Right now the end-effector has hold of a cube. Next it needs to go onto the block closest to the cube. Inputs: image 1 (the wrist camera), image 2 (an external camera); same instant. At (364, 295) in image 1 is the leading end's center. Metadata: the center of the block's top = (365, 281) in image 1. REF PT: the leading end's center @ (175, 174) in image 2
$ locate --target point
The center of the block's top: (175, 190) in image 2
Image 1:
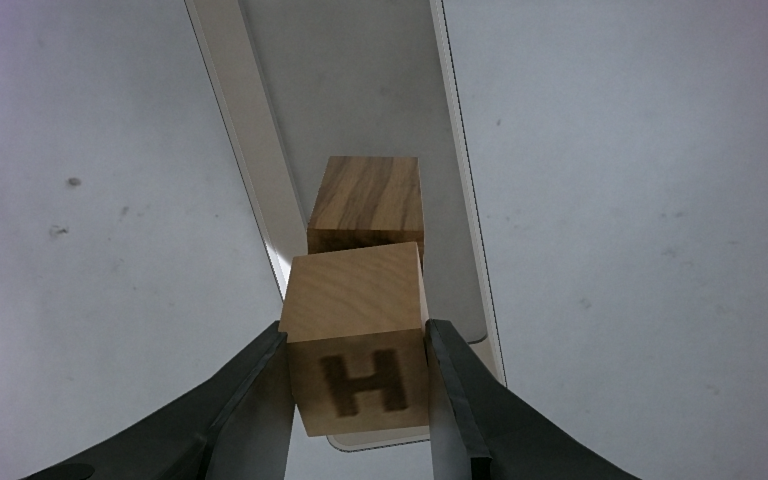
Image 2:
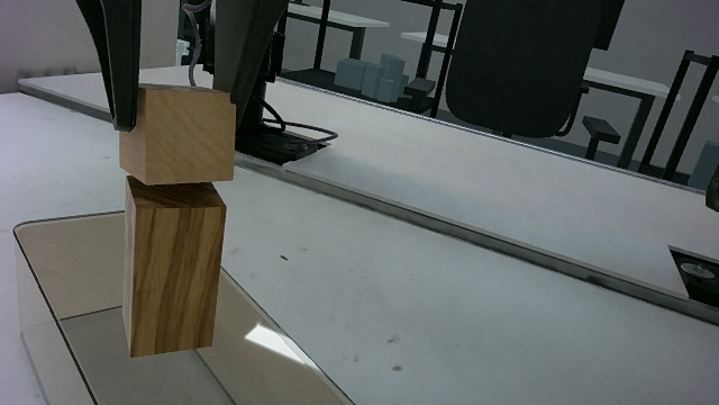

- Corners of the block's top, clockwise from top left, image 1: (305, 228), (425, 230), (421, 331), (310, 329)
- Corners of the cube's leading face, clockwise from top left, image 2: (119, 167), (200, 165), (233, 181), (145, 185)
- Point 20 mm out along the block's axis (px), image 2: (179, 135)
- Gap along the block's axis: 5.7 mm
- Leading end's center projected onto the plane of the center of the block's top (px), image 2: (174, 189)
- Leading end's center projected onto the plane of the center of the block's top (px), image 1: (366, 284)

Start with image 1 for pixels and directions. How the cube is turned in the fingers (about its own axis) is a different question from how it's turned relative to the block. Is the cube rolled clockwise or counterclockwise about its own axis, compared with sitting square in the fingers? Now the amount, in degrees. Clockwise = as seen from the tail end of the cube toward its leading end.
Counterclockwise, 9.3°

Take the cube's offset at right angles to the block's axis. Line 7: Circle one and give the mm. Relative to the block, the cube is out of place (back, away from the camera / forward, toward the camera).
Back, away from the camera, 0.8 mm

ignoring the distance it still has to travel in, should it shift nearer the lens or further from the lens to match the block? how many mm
nearer the lens, 0.8 mm

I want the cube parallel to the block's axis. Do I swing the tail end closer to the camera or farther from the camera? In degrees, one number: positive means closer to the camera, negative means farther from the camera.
+9.9

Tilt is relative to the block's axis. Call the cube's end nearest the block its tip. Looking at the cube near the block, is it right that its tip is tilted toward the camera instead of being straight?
Yes

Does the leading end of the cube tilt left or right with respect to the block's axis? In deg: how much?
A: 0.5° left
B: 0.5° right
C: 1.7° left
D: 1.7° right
C

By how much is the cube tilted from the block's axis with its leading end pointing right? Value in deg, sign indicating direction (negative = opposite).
-1.7

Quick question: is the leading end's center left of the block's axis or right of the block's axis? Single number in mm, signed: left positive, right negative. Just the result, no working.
-0.1

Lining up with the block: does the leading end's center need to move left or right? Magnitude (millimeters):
Left, 0.1 mm

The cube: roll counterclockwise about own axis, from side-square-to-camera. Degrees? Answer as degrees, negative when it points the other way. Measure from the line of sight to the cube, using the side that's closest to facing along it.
+12.2

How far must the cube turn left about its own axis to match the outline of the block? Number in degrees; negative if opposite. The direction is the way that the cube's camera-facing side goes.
-9.5

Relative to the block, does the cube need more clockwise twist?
Yes.
